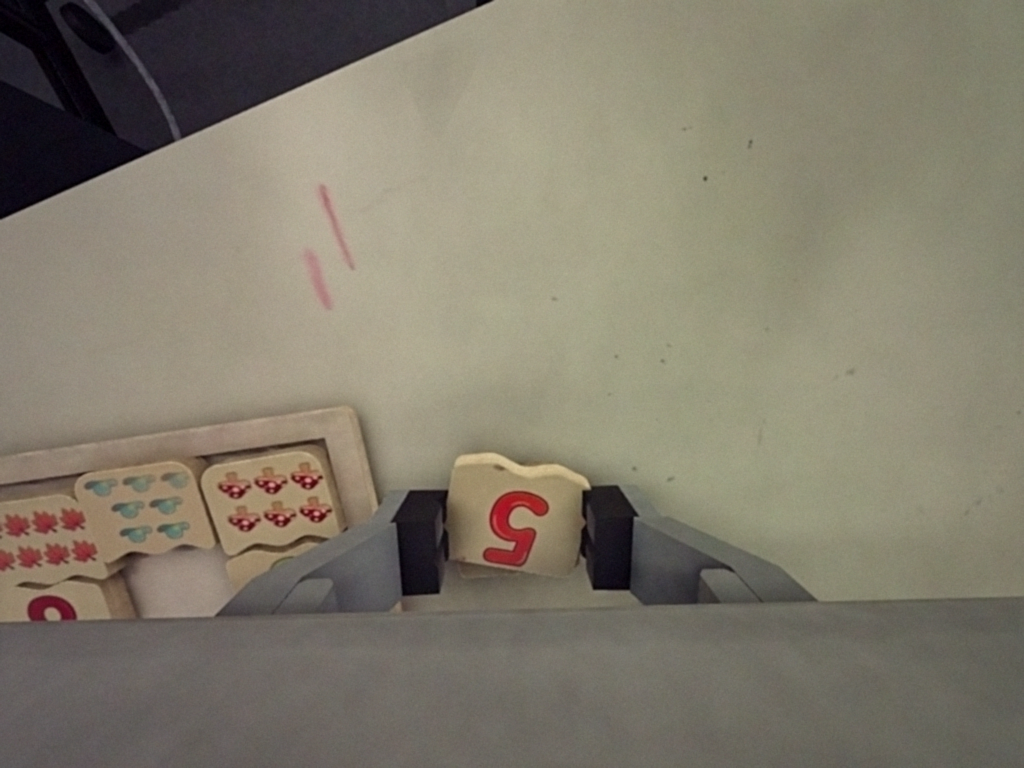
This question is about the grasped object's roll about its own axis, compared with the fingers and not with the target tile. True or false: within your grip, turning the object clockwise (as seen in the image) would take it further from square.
True
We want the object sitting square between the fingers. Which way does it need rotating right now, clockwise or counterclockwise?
It needs rotating counterclockwise, by 12°.
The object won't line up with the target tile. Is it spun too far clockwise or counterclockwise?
It's spun 17° too far clockwise.
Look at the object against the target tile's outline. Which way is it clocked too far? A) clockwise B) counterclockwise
A
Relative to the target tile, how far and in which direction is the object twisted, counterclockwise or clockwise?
It's twisted 17° clockwise.
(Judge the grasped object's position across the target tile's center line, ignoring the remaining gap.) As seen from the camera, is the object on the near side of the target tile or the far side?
near
